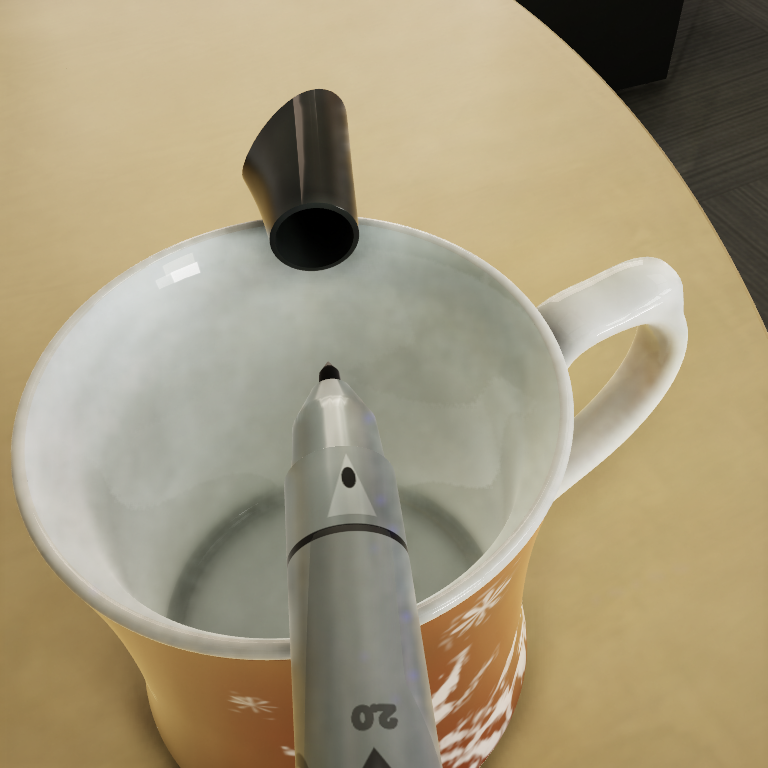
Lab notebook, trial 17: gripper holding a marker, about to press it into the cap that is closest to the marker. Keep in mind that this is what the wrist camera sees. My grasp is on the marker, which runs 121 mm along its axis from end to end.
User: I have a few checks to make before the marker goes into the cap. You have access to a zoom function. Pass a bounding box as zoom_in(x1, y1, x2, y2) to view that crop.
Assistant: zoom_in(30, 50, 460, 480)
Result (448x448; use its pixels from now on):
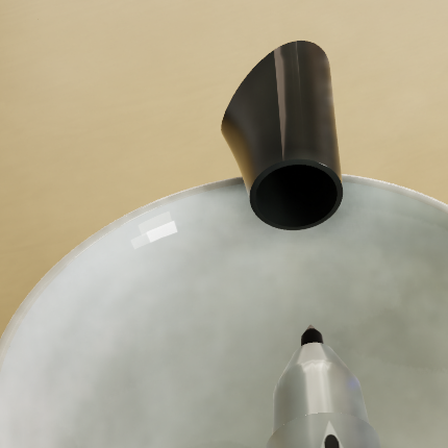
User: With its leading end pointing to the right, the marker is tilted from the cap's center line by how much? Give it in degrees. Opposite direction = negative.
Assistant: 0
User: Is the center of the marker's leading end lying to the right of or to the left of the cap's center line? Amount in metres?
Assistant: 0.000 m
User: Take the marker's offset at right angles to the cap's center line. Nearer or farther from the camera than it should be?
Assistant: nearer
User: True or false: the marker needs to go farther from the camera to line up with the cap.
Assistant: True
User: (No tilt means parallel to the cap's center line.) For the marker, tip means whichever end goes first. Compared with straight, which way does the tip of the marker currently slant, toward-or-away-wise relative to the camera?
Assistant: Away from the camera
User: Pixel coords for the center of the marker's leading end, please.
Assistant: (310, 324)
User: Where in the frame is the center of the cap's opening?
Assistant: (296, 196)
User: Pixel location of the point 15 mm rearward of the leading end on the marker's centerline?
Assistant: (318, 399)
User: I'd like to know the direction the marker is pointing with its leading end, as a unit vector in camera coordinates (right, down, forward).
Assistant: [-0.11, -0.70, 0.71]
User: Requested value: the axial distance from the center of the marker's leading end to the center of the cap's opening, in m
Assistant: 0.033
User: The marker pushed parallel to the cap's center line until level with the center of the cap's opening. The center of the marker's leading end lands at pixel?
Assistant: (294, 180)
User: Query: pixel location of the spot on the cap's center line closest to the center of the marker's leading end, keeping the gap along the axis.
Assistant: (312, 339)
